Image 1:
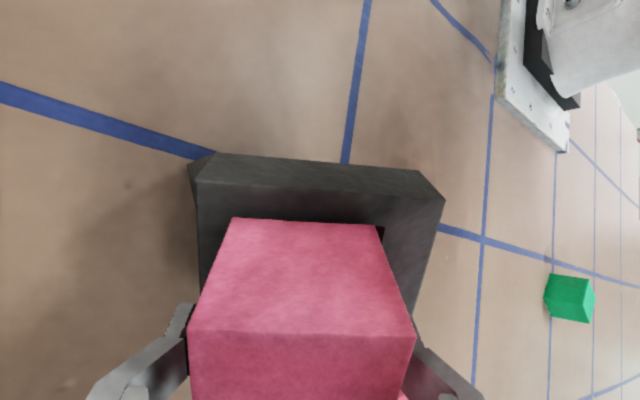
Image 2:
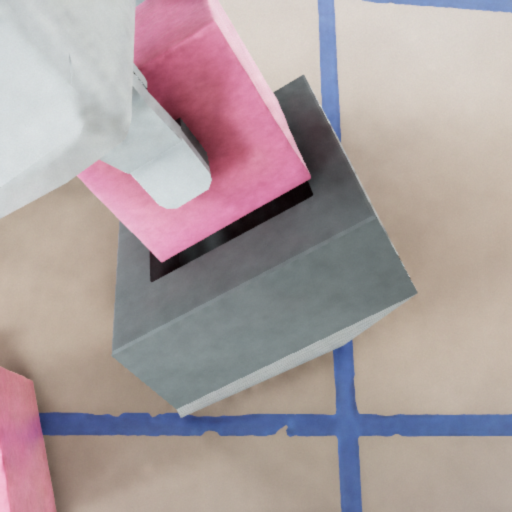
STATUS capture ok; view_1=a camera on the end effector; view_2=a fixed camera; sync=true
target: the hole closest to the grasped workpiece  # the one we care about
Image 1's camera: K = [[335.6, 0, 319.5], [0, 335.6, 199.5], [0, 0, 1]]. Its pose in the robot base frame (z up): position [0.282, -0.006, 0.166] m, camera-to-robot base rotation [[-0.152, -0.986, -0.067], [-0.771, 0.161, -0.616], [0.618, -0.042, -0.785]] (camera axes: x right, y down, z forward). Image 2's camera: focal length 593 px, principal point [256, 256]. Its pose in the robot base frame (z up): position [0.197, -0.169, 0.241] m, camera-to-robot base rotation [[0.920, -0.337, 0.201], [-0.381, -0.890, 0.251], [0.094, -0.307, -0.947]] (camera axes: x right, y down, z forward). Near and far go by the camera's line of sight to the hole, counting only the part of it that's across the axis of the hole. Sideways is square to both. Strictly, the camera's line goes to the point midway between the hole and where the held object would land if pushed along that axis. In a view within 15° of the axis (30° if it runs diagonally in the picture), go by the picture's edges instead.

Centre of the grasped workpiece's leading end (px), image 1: [298, 277]
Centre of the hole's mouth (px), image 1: [304, 282]
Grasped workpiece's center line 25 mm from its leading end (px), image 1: [297, 320]
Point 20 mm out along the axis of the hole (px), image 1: [304, 314]
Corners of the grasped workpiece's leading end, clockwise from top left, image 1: [229, 215], [374, 224], [353, 329], [231, 325]
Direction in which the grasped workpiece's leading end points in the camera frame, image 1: [-0.06, -0.43, 0.90]
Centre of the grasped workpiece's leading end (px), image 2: [224, 176]
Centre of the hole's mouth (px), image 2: [219, 189]
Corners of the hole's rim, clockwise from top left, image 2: [148, 184], [279, 107], [313, 195], [149, 284]
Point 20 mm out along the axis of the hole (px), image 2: [189, 148]
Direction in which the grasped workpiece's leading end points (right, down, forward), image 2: [0.50, 0.61, 0.61]
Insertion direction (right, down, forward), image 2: [0.49, 0.63, 0.61]
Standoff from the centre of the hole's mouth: 2 mm
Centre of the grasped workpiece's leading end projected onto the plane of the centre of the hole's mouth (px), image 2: [227, 179]
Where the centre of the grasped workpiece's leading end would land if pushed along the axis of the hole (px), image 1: [298, 275]

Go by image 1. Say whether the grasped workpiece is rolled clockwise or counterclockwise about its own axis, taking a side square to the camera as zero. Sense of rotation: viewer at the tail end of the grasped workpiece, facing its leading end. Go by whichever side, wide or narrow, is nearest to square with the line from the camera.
Clockwise

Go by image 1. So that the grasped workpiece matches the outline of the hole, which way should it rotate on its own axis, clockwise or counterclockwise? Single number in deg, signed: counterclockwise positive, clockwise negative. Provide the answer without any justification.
0

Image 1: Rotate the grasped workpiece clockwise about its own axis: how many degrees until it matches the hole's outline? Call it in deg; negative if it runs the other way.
0

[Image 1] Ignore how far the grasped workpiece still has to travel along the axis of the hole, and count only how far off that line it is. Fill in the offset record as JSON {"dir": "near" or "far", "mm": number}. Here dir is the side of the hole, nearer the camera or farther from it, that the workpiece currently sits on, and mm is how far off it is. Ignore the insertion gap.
{"dir": "near", "mm": 4}

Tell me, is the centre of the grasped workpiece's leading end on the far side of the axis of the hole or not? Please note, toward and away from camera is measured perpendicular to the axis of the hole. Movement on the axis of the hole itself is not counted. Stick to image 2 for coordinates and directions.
Yes
